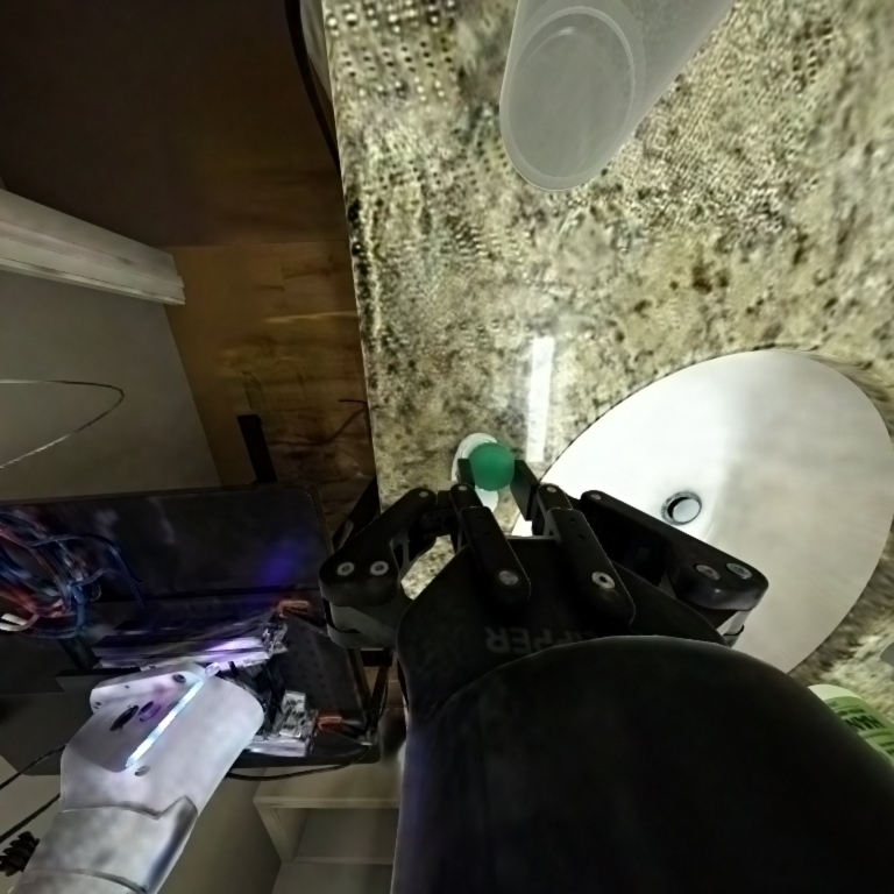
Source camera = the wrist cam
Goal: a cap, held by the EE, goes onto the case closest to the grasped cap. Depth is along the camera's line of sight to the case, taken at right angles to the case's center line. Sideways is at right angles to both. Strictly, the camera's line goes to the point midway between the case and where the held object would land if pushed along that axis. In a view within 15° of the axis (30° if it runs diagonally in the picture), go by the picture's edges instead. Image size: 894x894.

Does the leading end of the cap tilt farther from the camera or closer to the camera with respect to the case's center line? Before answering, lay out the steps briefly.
If it were straight, the cap would be seen about 23° from end-on
It's seen about 17° from end-on
Its tail end leans 23 - 17 = 6° closer to the camera, so its leading end points farther from the camera
=> farther
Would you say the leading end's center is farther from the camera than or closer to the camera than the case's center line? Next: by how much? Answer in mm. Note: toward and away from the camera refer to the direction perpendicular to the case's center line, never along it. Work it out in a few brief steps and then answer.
Leading end at [489, 465], case at [480, 457]
Gap along the axis ≈ 5.8 mm
Pushed straight on, it lands at [488, 462]
Its miss has a component of 7.1 px farther from the camera
Scale that way ≈ 1.38 px/mm
Offset = 7.1 / 1.38 = 5.1 mm
=> farther, 5.1 mm
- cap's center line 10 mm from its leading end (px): [491, 469]
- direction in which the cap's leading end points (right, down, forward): [0.04, -0.21, 0.98]
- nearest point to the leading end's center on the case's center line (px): [481, 460]
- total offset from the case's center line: 6.7 mm
